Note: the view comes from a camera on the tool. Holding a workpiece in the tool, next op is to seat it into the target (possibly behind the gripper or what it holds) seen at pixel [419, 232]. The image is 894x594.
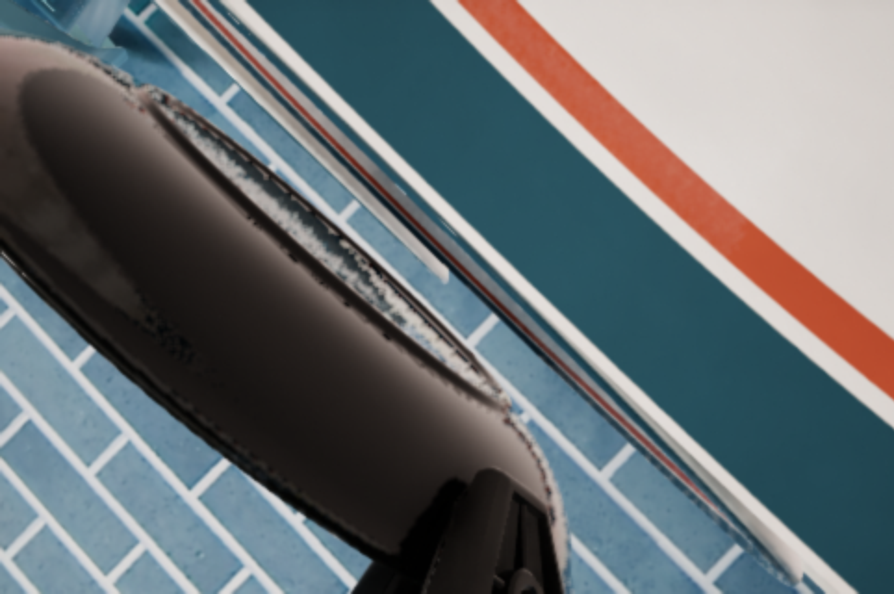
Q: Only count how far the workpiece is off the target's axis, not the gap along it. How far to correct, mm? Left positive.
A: -9.1 mm
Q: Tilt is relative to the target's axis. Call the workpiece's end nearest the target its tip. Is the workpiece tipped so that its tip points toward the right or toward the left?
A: Its tip points toward the left.
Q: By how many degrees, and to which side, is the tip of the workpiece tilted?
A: 3° to the left
